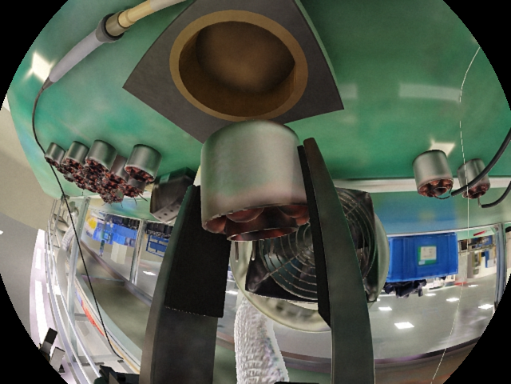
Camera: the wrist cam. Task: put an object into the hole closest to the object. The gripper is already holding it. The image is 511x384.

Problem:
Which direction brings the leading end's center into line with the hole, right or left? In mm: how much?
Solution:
left, 14.8 mm
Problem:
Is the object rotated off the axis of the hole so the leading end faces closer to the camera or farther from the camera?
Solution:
farther
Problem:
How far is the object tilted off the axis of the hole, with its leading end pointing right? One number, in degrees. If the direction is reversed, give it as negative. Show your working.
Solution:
Leading end at (251, 153)
30 mm back along its center line: (260, 218)
If it were straight, that would be at (240, 218)
The difference has a component of 19.0 px right
At about 2.52 px/mm, that's 19.0 / 2.52 = 7.5 mm
Its rear end leans asin(7.5 / 30) = 14° that way, so its leading end points left
=> -14
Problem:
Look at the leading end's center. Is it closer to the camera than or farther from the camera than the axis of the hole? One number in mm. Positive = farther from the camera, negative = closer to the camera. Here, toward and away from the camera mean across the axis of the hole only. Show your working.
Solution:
Leading end at (251, 153), hole at (235, 76)
Gap along the axis ≈ 19.9 mm
Pushed straight in, it lands at (256, 121)
Its miss has a component of 38.6 px farther from the camera
Scale that way ≈ 1.57 px/mm
Offset = 38.6 / 1.57 = 24.6 mm
=> +24.6
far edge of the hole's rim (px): (228, 115)
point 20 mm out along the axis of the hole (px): (222, 108)
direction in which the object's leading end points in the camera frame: [-0.13, -0.92, 0.37]
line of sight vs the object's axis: 56°
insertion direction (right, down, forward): [0.14, -0.93, 0.35]
